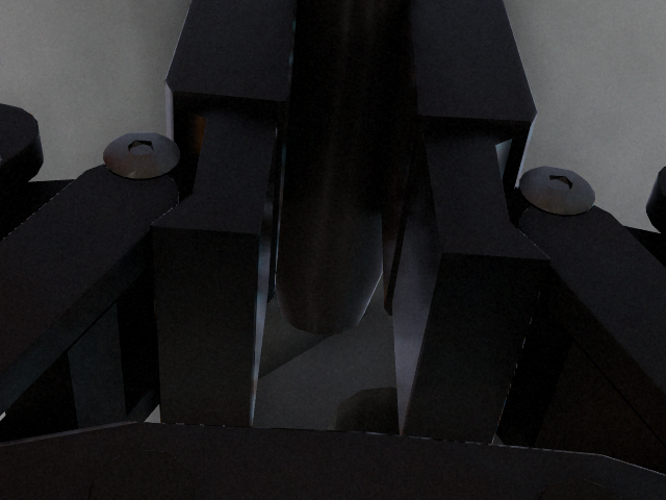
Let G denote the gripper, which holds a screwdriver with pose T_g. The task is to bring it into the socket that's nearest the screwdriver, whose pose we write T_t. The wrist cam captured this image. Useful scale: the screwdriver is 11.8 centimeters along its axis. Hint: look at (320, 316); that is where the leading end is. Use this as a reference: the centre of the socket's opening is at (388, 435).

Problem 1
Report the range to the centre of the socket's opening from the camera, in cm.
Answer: 10.5 cm
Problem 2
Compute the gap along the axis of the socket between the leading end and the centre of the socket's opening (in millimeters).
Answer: 17.9 mm
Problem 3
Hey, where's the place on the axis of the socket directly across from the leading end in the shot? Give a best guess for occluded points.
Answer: (409, 323)
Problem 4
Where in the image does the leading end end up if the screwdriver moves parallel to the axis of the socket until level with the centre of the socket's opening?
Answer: (310, 430)
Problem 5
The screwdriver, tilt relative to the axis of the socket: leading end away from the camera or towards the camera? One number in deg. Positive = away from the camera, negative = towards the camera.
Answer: -11
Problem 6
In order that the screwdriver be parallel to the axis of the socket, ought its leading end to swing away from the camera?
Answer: yes
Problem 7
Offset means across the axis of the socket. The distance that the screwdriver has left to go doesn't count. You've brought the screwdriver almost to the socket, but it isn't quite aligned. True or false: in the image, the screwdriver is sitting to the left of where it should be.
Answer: True
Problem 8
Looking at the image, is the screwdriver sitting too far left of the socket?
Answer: Yes
